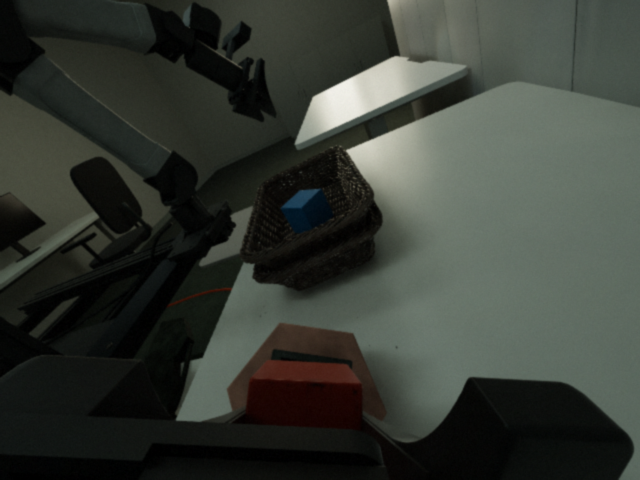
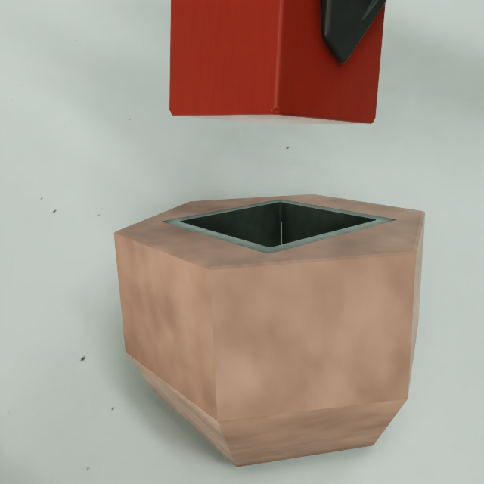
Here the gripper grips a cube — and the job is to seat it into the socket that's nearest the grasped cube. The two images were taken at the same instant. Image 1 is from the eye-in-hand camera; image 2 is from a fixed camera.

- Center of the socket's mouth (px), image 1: (306, 401)
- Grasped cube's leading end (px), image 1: (304, 407)
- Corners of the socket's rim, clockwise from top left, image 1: (278, 356), (345, 366), (337, 449), (263, 438)
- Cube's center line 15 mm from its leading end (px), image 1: (304, 417)
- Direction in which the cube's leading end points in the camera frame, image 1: [-0.03, 0.26, 0.96]
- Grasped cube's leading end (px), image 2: (271, 120)
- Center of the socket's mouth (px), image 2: (276, 220)
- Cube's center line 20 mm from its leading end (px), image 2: (274, 58)
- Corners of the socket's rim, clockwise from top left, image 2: (178, 221), (280, 201), (377, 219), (270, 247)
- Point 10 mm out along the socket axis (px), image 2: (275, 193)
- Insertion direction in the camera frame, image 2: [0.03, 0.97, 0.26]
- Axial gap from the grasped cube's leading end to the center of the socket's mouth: 0.0355 m
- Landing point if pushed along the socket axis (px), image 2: (273, 222)
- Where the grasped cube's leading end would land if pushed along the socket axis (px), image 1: (305, 397)
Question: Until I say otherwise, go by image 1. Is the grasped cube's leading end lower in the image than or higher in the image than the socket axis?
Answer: Higher
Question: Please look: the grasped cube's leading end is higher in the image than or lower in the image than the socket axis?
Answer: Higher
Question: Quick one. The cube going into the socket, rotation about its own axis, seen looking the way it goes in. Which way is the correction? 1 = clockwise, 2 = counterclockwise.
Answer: 1
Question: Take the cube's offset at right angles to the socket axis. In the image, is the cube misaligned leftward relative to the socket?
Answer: Yes
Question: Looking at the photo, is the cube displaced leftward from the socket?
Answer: Yes
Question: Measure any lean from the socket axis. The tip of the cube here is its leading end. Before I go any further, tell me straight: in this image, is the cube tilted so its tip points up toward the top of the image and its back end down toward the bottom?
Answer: Yes
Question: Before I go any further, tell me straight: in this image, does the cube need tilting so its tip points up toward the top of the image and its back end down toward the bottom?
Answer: No
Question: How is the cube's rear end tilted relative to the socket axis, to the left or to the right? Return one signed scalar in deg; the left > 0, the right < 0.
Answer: 0
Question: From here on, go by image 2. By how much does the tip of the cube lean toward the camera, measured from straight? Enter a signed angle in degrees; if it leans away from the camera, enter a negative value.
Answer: 4°
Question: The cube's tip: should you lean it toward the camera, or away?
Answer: away
